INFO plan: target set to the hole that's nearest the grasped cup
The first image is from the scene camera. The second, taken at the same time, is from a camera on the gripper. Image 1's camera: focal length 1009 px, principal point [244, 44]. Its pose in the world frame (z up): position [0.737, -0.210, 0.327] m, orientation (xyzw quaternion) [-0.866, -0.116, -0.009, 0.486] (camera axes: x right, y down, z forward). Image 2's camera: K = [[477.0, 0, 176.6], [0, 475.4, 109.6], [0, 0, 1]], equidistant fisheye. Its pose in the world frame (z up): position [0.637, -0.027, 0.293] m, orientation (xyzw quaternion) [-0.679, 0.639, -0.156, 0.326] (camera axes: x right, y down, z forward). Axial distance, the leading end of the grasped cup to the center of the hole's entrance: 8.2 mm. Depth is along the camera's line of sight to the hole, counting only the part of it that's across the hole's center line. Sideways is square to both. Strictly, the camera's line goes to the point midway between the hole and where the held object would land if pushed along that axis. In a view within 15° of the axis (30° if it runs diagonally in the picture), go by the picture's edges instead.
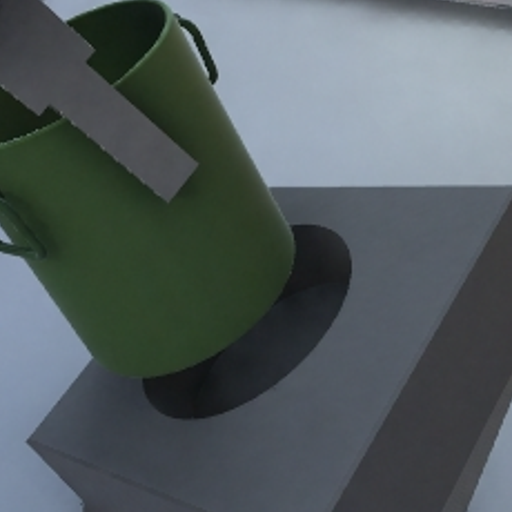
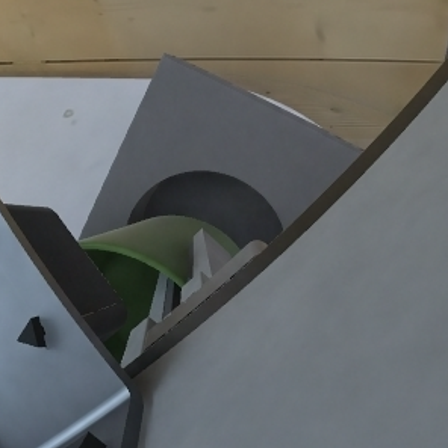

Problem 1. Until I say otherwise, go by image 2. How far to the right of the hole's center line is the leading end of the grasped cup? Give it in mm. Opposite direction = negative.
-0.4

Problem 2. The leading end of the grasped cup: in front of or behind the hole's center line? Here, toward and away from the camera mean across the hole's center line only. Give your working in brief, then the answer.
Image 2: leading end at [174, 294], hole at [202, 252]
Image 1: leading end at [190, 287], hole at [244, 314]
Let g be the gap along the axis, d the offset away from image 2's camera, and s the offset to the right in image 2
s ≈ -0.4 mm
In image 2 it looks 24.1 mm out along the axis: 0.36 g + 0.93 d = 24.1
In image 1 it looks 18.0 mm out along the axis: 0.85 g + 0.48 d - 0.19 s = 18.0
Solving: g = 8.3 mm, d = 22.7 mm
=> Behind

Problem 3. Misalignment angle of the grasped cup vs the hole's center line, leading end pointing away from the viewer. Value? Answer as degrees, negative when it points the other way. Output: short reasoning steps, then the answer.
If it were straight, the grasped cup would be seen about 27° from end-on
It's seen about 21° from end-on
Its tail end leans 27 - 21 = 6° toward the viewer, so its leading end points away from the viewer
=> 6
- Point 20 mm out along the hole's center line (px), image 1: [208, 270]
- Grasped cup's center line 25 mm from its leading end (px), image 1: [155, 231]
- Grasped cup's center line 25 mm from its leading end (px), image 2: [160, 309]
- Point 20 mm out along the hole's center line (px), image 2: [193, 266]
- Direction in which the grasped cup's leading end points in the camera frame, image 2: [0.24, 0.12, 0.96]
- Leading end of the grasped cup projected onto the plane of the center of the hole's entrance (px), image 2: [178, 288]
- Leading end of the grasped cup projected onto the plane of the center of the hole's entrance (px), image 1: [204, 304]

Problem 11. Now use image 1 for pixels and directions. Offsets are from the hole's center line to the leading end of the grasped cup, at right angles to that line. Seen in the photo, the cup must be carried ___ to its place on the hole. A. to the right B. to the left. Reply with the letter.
A
